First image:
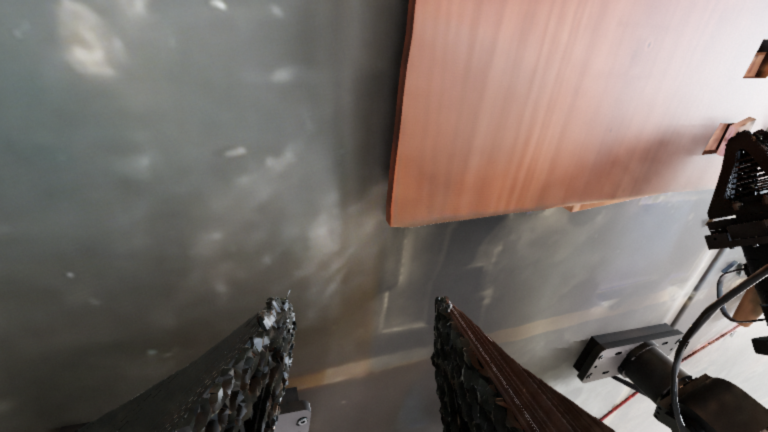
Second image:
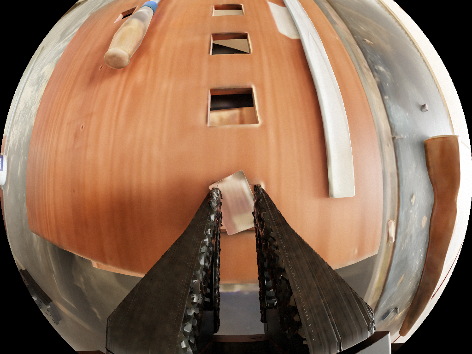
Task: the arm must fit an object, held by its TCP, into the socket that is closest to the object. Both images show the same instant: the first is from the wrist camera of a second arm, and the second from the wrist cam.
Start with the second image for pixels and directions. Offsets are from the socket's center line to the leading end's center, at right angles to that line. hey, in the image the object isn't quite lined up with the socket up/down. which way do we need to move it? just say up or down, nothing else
down
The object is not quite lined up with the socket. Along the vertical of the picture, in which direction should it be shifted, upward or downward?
Downward
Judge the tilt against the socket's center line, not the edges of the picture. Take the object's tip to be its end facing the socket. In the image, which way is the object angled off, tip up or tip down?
Tip up
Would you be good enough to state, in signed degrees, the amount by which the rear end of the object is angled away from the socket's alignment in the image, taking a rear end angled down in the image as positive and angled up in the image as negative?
+7°
